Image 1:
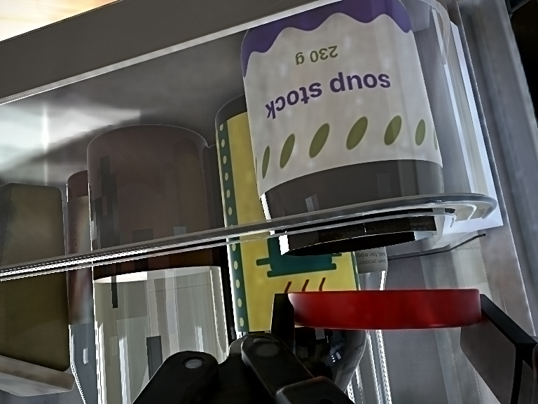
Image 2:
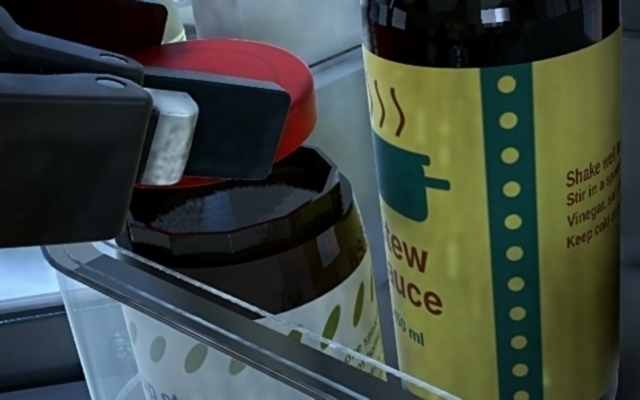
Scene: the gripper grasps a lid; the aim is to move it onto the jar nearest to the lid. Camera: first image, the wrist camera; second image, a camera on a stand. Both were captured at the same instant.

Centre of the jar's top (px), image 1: [358, 245]
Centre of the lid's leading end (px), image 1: [378, 290]
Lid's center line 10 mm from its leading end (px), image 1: [380, 319]
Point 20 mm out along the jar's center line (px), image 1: [366, 300]
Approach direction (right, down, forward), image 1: [-0.11, -0.97, 0.21]
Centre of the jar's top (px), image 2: [228, 181]
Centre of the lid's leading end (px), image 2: [192, 124]
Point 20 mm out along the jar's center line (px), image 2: [215, 111]
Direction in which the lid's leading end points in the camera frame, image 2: [0.07, 0.85, 0.52]
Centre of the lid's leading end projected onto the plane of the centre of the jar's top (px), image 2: [204, 183]
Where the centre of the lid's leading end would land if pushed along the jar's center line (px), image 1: [371, 242]

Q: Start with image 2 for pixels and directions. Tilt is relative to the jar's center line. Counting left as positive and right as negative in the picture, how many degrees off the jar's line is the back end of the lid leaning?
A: -2°

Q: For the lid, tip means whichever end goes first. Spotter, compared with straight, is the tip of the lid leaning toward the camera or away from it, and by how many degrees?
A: Away from the camera, 5°

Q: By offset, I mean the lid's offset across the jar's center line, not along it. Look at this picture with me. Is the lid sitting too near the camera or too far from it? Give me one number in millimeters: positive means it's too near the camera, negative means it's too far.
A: -1.6 mm
